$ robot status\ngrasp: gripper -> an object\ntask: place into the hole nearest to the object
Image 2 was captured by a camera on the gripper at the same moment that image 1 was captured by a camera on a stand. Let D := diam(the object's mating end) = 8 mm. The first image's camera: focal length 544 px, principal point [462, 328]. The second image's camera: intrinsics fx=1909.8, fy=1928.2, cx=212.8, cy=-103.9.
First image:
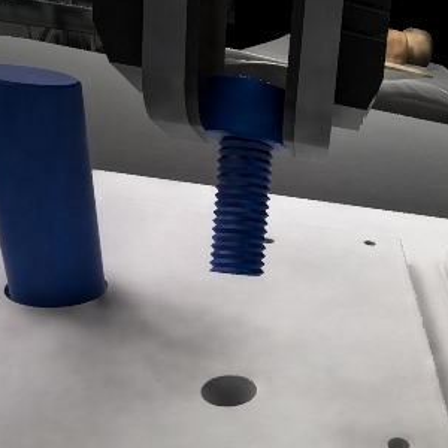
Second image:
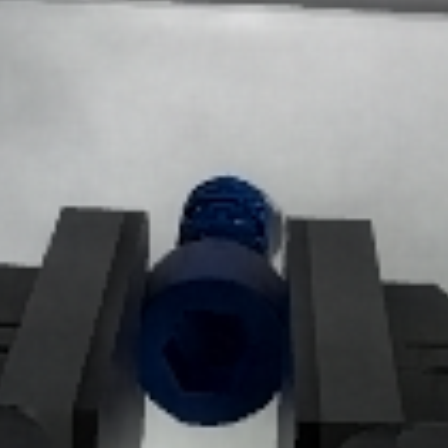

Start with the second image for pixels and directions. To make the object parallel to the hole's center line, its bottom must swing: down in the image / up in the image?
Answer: down
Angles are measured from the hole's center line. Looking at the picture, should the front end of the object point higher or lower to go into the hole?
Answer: lower
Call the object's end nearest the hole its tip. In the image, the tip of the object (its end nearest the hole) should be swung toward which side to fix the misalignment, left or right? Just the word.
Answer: left
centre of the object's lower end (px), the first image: [236, 273]
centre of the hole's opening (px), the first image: [229, 390]
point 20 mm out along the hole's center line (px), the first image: [230, 289]
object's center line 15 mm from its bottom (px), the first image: [244, 177]
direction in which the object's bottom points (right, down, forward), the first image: [-0.12, 0.99, 0.09]
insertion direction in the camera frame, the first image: [-0.21, 0.85, 0.48]
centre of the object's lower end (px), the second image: [225, 217]
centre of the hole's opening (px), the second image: [239, 229]
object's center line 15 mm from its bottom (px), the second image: [217, 283]
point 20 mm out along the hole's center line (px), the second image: [237, 219]
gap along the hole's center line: 23.0 mm
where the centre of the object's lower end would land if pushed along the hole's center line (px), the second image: [229, 228]
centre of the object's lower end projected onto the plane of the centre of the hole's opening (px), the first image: [235, 390]
